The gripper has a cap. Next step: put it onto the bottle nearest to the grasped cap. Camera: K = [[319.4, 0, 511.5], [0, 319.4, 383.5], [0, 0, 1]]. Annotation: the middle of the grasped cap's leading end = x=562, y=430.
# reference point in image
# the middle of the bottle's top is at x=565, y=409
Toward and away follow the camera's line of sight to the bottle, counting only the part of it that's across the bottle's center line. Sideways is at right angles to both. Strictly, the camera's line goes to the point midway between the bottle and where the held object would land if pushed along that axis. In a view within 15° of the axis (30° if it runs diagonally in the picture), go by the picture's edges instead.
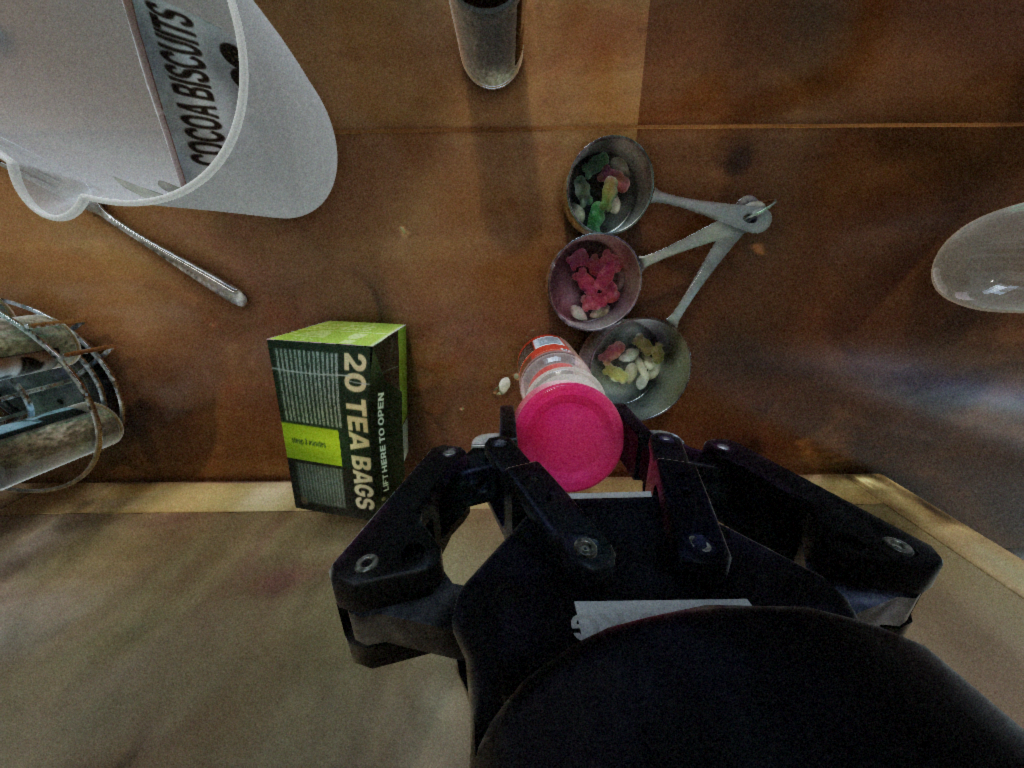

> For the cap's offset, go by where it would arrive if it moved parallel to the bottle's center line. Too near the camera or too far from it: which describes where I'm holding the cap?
Too near the camera.
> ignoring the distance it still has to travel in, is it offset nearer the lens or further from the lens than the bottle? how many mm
nearer the lens, 3.5 mm
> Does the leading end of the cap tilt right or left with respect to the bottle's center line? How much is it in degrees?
Left, 7 deg
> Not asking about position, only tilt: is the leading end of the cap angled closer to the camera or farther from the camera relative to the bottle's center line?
Farther
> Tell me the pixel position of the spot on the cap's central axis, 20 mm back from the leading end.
x=570, y=438
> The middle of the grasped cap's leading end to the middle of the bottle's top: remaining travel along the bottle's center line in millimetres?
29.5 mm
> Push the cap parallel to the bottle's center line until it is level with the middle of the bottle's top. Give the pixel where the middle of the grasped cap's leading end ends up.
x=554, y=407
